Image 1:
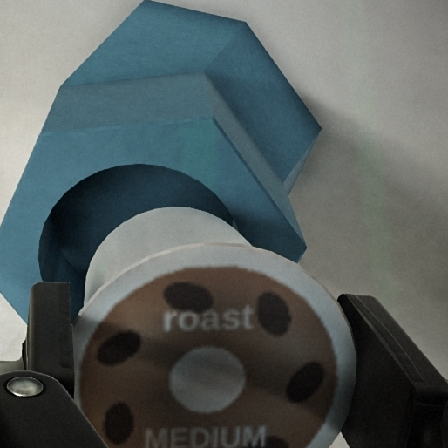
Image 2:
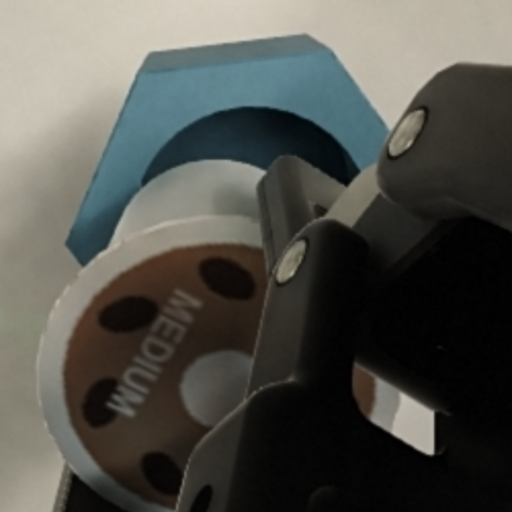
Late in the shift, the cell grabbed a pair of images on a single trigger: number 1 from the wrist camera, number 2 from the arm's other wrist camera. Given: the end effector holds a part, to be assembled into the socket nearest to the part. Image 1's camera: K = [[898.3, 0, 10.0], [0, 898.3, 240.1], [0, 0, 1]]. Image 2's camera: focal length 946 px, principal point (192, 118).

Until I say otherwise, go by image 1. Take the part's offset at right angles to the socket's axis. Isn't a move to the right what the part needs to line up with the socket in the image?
No
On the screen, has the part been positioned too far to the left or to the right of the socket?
It has been positioned too far to the right.
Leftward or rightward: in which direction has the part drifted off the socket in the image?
Rightward
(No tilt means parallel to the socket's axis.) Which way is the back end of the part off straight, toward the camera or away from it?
Toward the camera, by 4°.
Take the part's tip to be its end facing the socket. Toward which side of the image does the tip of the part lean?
Left
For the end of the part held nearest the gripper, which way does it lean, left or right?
right
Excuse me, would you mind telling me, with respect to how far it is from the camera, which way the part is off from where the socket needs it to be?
Too far from the camera
